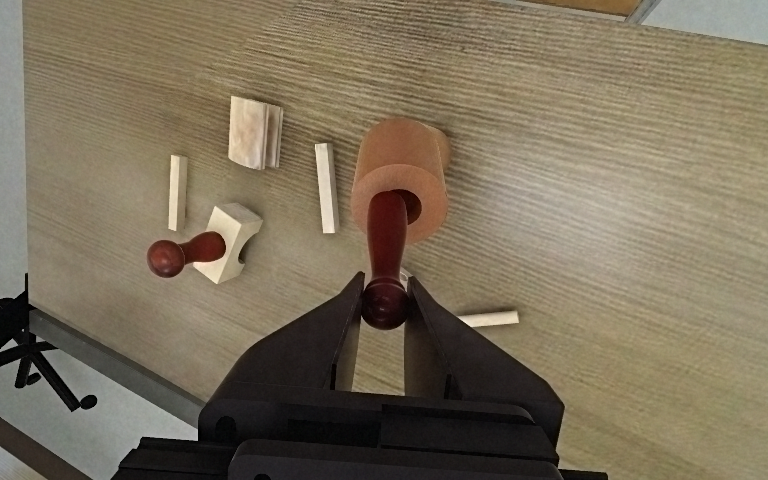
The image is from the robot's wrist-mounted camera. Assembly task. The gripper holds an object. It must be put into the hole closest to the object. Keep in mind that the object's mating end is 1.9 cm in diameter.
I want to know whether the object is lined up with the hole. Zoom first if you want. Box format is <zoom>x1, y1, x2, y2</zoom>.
<zoom>300, 130, 490, 320</zoom>
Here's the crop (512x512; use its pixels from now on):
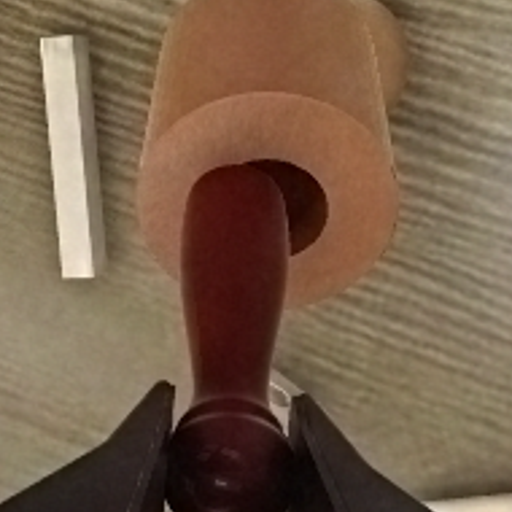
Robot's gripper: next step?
Shift the object 6 mm right and 3 mm away from the camera. Then guide it straight in.
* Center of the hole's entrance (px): [266, 211]
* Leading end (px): [235, 203]
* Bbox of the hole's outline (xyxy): [205, 159, 328, 260]
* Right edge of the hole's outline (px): [328, 213]
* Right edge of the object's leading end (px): [284, 204]
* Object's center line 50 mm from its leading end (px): [228, 400]
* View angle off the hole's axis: 34.8 deg
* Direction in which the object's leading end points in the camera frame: [0.03, -0.64, 0.77]
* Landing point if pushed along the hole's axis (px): [235, 199]
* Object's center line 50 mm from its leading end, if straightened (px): [226, 399]
